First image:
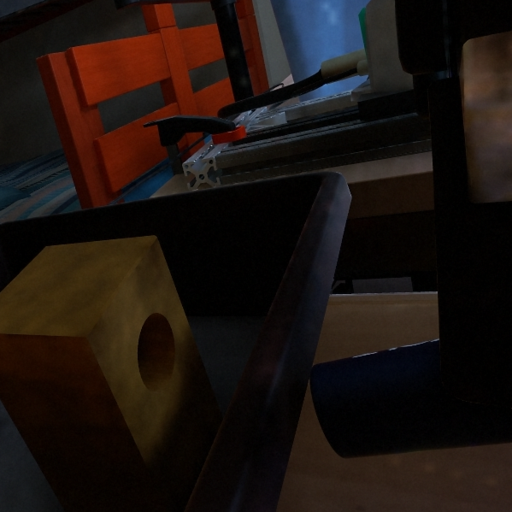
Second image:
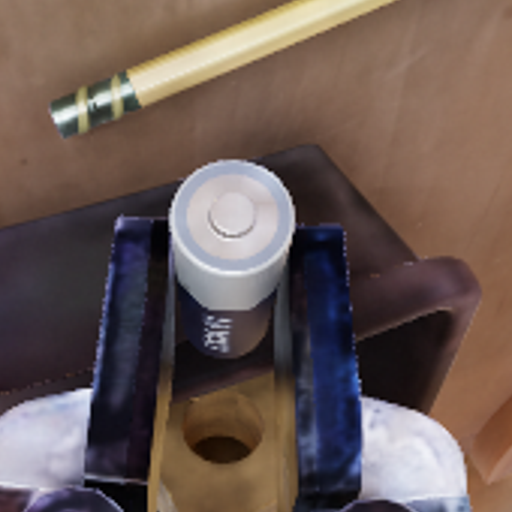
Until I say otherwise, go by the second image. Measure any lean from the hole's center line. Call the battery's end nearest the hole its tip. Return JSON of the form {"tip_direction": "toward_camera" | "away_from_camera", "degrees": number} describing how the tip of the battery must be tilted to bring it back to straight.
{"tip_direction": "toward_camera", "degrees": 16}

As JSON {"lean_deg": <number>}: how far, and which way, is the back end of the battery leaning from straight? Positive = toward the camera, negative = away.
{"lean_deg": 16}

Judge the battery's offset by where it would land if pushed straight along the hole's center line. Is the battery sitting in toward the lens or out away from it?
out

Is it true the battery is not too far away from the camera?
No

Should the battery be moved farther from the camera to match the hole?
No

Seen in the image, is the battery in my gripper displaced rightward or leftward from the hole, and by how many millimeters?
Leftward, 0.8 mm

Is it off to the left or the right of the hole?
left

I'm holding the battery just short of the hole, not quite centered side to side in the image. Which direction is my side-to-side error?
Leftward.
